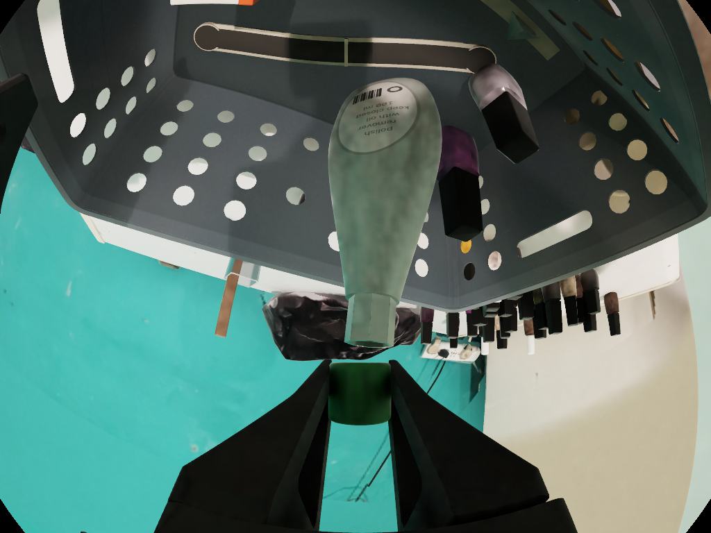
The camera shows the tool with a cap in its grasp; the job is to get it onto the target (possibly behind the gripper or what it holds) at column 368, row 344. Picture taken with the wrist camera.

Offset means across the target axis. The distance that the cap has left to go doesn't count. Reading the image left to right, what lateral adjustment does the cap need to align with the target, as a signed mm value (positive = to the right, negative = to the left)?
+2.6 mm
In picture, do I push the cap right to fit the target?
Yes
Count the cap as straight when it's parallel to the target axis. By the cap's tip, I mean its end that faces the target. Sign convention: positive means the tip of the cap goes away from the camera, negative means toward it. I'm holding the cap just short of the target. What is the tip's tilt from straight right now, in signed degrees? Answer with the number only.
-4
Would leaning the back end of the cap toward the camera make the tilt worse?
No
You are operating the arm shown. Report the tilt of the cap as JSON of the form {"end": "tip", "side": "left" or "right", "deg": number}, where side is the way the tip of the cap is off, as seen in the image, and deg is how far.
{"end": "tip", "side": "left", "deg": 5}
